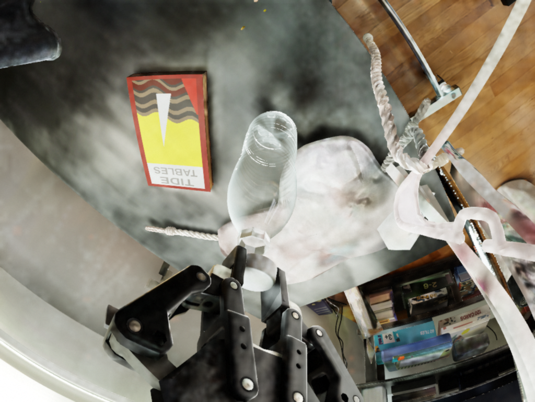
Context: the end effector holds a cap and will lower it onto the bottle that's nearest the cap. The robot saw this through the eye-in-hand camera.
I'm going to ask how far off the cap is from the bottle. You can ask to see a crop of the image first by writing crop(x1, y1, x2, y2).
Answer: crop(220, 200, 320, 300)
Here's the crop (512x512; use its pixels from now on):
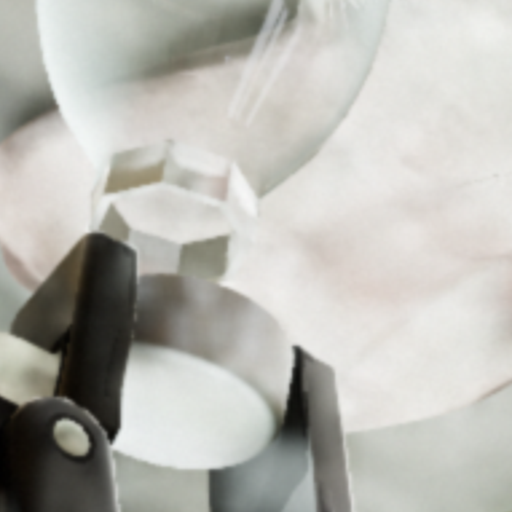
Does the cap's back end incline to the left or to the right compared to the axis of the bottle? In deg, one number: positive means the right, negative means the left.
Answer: -3.3
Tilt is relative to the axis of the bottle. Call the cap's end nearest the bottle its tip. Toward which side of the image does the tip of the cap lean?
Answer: Right
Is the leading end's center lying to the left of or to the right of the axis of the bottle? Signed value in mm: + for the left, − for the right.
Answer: -4.8
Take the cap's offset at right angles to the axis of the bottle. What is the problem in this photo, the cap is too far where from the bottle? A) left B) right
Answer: B
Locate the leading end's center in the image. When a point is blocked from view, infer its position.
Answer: (185, 342)
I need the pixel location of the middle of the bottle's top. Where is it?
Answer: (168, 239)
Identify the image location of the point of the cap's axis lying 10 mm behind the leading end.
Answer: (171, 402)
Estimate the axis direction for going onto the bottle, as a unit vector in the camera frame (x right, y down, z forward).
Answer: [0.10, -0.64, 0.76]
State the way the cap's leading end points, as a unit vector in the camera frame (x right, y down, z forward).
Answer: [0.16, -0.63, 0.76]
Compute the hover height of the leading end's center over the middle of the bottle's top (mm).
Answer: 18.9
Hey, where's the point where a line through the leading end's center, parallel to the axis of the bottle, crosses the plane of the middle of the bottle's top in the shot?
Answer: (202, 237)
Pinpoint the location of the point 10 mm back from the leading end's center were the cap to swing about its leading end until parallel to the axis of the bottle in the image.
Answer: (175, 402)
